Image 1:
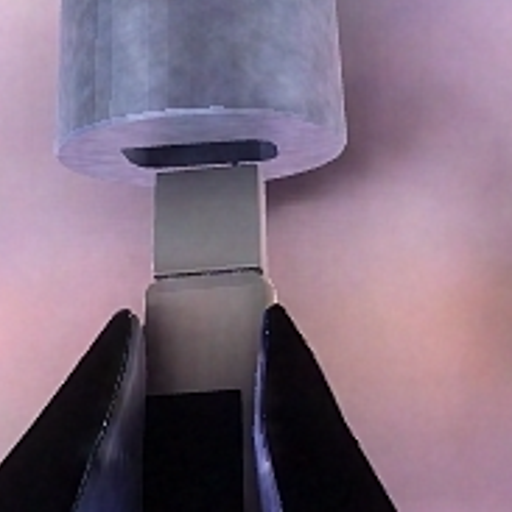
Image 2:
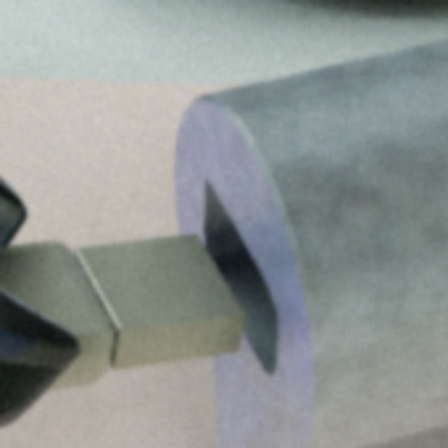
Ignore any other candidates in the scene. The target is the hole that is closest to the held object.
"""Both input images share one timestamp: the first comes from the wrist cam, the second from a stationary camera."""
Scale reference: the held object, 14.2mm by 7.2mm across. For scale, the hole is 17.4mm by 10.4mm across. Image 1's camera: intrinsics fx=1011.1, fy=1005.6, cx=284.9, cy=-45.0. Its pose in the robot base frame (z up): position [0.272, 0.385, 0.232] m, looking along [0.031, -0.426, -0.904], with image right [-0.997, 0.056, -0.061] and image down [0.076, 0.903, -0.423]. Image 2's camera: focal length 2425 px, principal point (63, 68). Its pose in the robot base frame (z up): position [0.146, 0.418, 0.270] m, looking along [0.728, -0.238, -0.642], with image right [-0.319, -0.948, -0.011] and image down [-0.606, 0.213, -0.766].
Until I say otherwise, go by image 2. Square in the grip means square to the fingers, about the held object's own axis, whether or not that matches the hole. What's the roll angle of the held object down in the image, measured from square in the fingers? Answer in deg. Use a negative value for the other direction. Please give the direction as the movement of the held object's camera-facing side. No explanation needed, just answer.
-6
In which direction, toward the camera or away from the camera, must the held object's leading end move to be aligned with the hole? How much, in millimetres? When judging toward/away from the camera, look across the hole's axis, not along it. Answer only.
away, 0.8 mm
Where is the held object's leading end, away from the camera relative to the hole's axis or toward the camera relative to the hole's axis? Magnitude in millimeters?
toward, 0.8 mm
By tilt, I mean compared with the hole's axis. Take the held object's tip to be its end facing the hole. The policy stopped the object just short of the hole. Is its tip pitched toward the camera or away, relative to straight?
Its tip is pitched away from the camera.
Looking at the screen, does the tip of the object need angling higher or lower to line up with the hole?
Higher
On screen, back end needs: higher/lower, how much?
Lower, 6°
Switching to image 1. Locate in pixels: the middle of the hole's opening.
(202, 154)
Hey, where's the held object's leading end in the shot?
(210, 173)
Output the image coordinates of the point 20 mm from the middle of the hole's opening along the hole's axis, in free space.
(206, 336)
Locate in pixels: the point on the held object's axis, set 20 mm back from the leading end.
(210, 355)
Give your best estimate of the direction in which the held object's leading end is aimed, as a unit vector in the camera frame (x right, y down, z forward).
[-0.04, -0.83, 0.55]
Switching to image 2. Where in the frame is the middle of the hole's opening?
(239, 281)
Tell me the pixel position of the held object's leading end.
(218, 291)
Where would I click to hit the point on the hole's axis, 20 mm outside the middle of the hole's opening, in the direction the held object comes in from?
(25, 334)
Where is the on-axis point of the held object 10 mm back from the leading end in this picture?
(113, 305)
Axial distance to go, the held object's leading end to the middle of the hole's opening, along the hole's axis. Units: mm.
2.3 mm
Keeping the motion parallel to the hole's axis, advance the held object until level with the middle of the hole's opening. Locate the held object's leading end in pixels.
(243, 285)
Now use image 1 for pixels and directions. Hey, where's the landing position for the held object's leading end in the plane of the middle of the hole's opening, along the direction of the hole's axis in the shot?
(209, 153)
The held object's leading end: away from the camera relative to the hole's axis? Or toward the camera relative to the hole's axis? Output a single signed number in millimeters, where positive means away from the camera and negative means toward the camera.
-0.4
